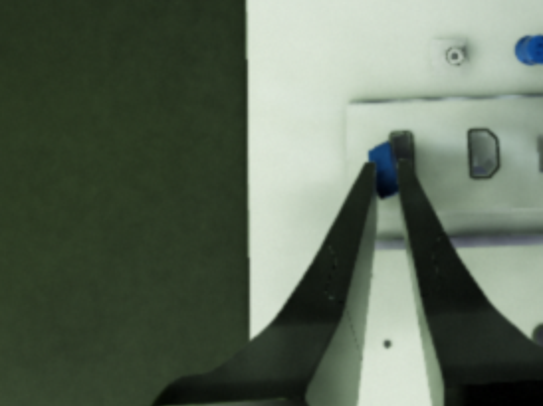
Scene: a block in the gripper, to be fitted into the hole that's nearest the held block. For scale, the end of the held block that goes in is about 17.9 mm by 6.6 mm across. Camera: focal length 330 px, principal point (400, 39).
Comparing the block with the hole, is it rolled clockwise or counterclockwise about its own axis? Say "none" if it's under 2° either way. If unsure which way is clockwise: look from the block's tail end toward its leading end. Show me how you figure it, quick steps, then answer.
Across its leading end, its midline runs from (382, 164) to (395, 159)
Matched to the hole, that would run from (381, 162) to (396, 161)
So it's rolled about 21° counterclockwise
Final answer: counterclockwise

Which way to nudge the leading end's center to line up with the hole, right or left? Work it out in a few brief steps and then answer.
Leading end at (389, 162), hole at (401, 156)
Gap along the axis ≈ 0.9 mm
Pushed straight in, it lands at (389, 161)
Its miss has a component of 12.1 px left
Scale that way ≈ 2.2 px/mm
Offset = 12.1 / 2.2 = 5.5 mm
Final answer: right

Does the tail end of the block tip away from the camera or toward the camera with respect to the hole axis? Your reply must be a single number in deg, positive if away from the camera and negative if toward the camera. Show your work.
Leading end at (389, 162)
20 mm back along its center line: (386, 177)
If it were straight, that would be at (386, 177)
The difference has a component of 0.2 px toward the camera
At about 2.62 px/mm, that's 0.2 / 2.62 = 0.1 mm
Its tail end leans asin(0.1 / 20) = 0° that way
Final answer: 0

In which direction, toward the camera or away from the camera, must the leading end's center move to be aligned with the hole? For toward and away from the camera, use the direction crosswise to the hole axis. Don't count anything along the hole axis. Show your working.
Leading end at (389, 162), hole at (401, 156)
Gap along the axis ≈ 0.9 mm
Pushed straight in, it lands at (389, 161)
Its miss has a component of 5.7 px away from the camera
Scale that way ≈ 2.24 px/mm
Offset = 5.7 / 2.24 = 2.5 mm
Final answer: toward

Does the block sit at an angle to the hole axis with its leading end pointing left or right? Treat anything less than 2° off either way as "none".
none

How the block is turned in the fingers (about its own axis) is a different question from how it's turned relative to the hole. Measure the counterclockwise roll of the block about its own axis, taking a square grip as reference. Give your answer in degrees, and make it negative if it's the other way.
+20

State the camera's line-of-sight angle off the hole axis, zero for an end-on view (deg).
16°

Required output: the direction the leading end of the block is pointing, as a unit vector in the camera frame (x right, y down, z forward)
[0.01, 0.07, 1.00]
